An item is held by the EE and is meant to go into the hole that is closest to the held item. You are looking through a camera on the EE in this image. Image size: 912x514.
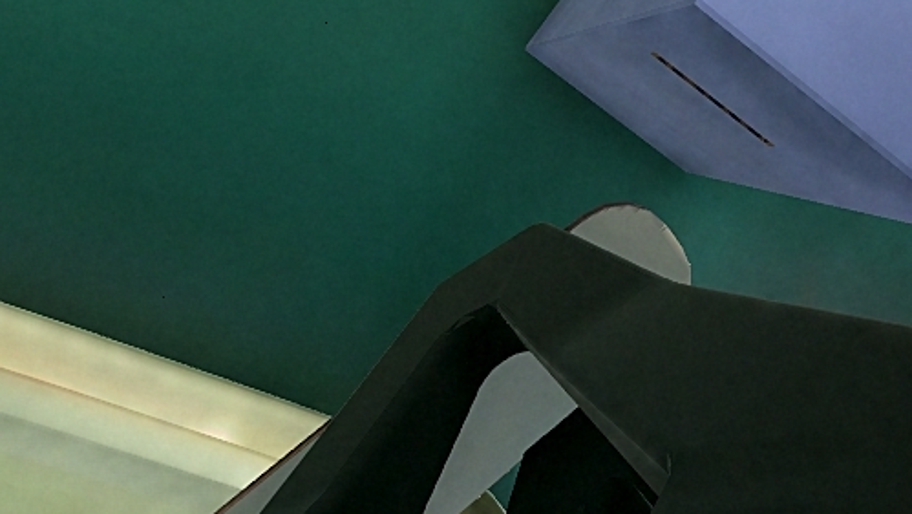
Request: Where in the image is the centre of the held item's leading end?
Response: x=673, y=234

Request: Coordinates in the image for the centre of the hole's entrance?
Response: x=713, y=100

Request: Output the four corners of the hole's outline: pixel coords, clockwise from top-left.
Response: x=655, y=57, x=660, y=56, x=770, y=142, x=763, y=141

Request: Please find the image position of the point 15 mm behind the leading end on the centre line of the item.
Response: x=566, y=324

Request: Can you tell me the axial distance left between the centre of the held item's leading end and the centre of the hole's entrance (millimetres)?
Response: 17

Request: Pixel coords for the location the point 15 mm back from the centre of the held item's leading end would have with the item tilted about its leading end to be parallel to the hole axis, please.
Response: x=597, y=355

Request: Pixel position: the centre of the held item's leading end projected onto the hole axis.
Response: x=638, y=216

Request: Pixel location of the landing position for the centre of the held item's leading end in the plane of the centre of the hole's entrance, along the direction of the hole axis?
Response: x=752, y=109

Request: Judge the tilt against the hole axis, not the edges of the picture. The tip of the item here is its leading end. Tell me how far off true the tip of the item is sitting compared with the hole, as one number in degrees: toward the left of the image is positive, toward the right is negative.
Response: -17°

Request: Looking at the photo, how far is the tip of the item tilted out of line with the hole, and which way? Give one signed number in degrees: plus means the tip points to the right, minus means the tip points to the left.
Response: 17°

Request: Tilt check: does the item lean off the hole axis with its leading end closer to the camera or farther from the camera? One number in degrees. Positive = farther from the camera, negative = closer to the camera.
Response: 1

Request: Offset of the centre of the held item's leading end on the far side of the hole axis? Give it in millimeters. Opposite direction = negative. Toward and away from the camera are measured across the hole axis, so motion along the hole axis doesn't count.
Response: -7

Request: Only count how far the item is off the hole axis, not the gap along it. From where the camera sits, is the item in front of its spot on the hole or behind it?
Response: in front

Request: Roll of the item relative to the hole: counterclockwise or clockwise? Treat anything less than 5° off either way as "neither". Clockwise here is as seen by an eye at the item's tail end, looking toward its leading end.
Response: clockwise

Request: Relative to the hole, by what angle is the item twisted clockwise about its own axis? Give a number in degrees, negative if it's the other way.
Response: 9
